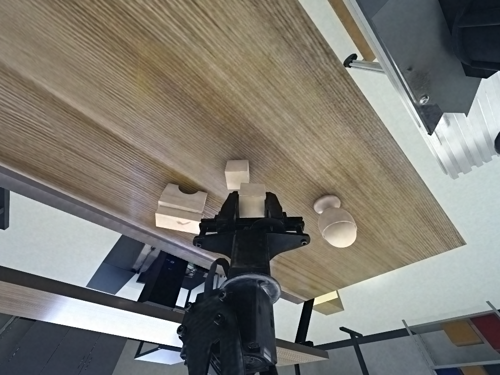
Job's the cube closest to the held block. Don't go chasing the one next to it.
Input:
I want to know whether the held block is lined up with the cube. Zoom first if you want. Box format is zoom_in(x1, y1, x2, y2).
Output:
zoom_in(210, 140, 310, 240)
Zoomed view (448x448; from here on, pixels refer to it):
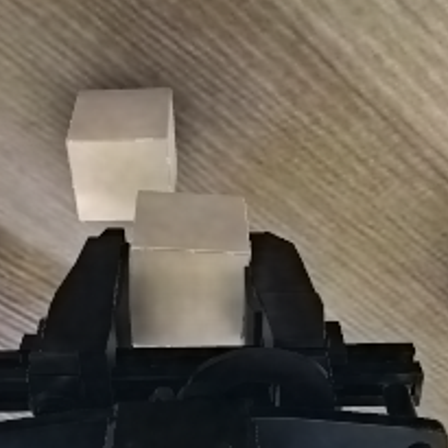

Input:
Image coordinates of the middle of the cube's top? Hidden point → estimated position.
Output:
(121, 182)

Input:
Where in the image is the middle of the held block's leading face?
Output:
(187, 237)

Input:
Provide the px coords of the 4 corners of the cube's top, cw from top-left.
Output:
(64, 141), (168, 138), (174, 220), (78, 222)

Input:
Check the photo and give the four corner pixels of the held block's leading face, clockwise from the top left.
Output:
(137, 188), (244, 194), (235, 283), (134, 278)

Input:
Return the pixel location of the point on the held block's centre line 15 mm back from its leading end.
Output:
(187, 266)

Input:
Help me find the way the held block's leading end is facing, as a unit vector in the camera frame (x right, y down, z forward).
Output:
[0.02, -0.48, 0.88]

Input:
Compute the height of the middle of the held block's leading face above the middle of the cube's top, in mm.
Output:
22

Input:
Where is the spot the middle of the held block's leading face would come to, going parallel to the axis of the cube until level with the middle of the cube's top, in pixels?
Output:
(188, 191)

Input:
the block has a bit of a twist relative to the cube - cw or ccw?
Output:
cw

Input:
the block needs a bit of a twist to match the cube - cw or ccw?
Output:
ccw

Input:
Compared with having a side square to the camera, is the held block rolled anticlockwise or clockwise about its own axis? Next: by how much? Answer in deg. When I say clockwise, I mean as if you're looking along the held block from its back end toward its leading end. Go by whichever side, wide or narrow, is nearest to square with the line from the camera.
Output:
3° clockwise

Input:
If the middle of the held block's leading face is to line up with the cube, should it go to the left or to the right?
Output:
left

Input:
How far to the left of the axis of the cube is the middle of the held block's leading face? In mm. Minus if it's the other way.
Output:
-20

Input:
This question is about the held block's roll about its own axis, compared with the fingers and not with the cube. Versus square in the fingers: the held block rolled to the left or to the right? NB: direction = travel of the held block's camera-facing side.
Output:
right

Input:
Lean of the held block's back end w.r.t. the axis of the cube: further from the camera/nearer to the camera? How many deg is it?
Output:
9° nearer

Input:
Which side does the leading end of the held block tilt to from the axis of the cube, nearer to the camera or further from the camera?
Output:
further

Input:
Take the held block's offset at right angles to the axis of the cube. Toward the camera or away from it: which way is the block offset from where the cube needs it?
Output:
Away

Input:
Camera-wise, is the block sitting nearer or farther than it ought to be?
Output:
farther

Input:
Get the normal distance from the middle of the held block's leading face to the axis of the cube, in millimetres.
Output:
20
